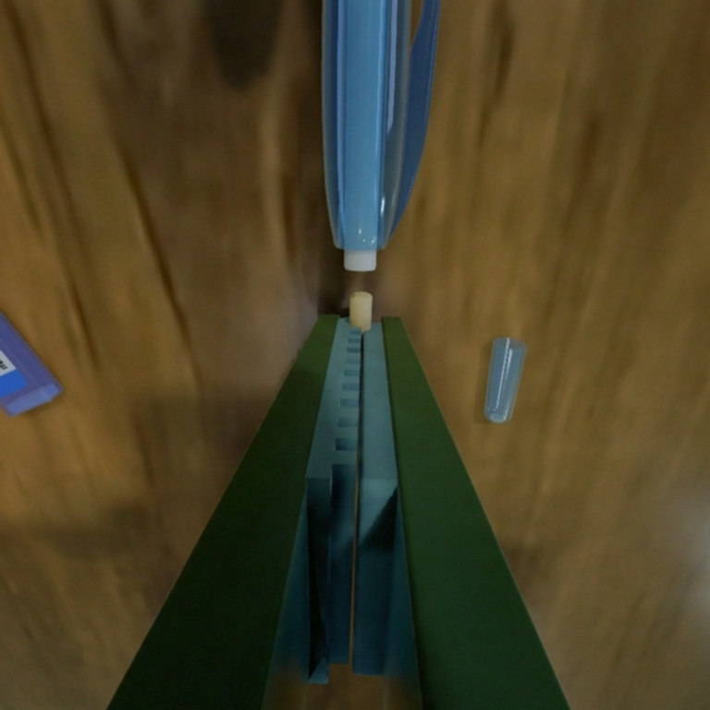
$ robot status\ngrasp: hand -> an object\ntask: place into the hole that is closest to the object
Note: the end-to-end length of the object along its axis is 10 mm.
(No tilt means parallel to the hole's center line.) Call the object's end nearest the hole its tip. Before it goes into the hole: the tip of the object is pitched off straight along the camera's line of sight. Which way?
Toward the lens

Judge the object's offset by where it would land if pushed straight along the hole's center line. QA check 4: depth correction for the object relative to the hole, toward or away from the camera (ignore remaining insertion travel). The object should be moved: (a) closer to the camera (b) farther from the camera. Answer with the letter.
a

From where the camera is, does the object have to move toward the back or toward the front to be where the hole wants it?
front

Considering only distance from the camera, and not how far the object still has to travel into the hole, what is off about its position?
It is too far from the camera
